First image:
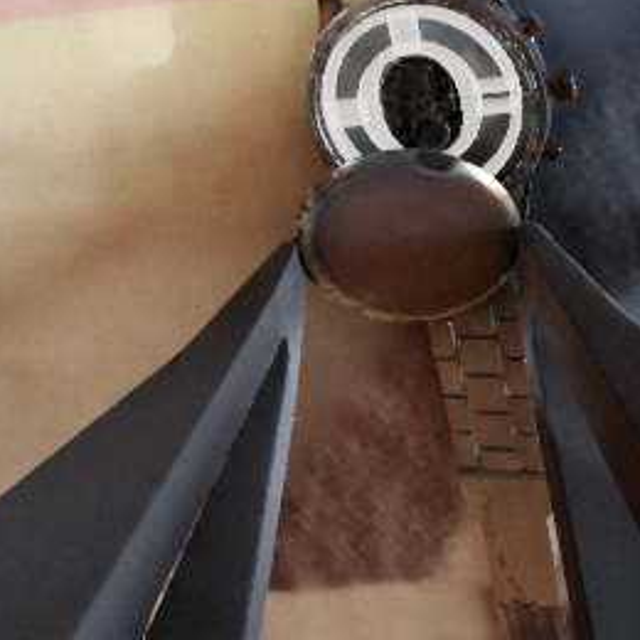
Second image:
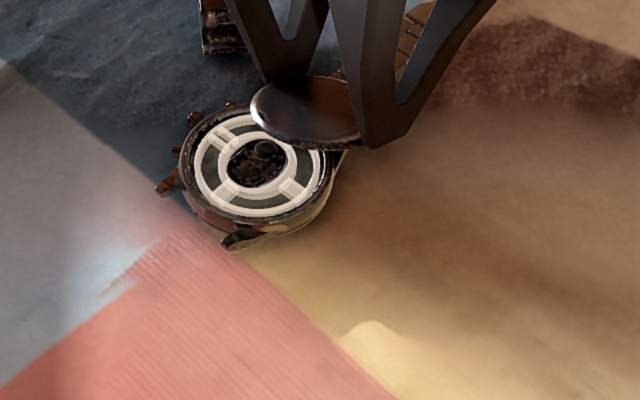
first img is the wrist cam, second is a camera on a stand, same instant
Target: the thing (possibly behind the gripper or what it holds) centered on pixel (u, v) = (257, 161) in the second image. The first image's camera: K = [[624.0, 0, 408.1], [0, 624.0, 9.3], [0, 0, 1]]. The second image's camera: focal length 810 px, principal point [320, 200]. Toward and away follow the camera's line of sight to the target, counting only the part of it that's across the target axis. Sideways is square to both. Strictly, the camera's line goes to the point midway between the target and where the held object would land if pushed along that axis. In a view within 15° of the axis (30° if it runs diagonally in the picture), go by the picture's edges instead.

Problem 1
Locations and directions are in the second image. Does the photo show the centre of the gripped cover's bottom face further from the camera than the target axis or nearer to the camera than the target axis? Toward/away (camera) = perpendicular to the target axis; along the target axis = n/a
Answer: Further

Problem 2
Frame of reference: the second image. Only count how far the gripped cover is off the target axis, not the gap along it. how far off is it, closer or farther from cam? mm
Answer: farther, 13 mm

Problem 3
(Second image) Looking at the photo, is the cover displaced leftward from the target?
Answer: No

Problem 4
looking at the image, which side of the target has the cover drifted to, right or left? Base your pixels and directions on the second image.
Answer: right

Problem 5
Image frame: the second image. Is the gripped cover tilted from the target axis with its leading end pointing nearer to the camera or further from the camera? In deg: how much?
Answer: 17 degrees nearer

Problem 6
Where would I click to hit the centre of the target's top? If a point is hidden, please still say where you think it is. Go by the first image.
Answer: [417, 108]

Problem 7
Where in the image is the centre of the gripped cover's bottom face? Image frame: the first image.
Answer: [407, 236]

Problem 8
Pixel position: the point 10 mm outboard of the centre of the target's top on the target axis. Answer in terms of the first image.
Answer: [405, 131]

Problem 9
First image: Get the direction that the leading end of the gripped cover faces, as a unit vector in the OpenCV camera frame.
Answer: [0.00, -0.43, 0.90]

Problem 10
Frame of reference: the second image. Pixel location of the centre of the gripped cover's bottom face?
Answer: [318, 114]

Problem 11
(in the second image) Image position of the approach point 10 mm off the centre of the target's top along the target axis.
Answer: [257, 139]

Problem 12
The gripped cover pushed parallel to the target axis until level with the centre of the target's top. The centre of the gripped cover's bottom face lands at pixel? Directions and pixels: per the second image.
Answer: [316, 128]

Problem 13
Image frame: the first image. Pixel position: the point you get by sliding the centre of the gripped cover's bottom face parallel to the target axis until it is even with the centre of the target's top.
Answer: [414, 216]
